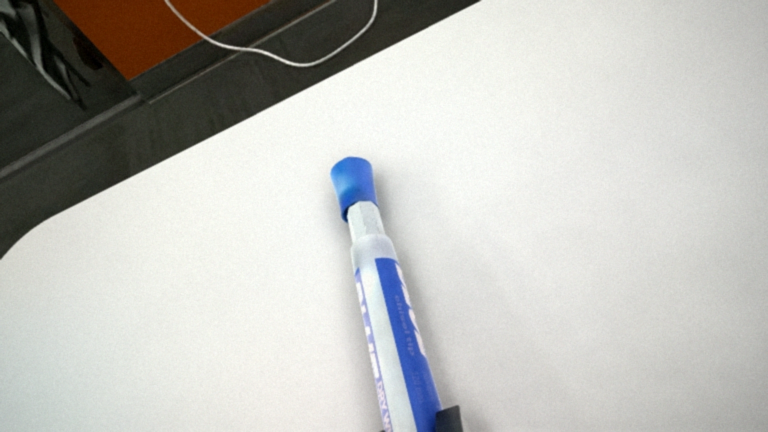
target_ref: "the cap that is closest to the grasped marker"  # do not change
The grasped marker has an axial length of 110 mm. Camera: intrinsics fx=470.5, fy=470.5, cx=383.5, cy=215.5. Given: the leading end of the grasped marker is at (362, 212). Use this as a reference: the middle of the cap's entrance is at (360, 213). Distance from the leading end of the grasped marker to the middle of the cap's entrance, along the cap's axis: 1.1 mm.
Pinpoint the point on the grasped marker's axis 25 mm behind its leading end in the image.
(374, 260)

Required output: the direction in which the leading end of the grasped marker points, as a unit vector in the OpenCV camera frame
[-0.20, -0.72, 0.66]

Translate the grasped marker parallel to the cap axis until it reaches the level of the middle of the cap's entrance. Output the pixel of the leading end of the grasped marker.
(362, 209)

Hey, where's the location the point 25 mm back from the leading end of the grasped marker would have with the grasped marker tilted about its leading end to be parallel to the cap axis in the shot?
(373, 263)

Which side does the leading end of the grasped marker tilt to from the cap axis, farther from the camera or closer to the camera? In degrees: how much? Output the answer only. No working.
4° farther

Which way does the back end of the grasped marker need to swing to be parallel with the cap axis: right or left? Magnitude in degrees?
1° left

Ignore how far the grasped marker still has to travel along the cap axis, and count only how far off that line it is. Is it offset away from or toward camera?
Toward
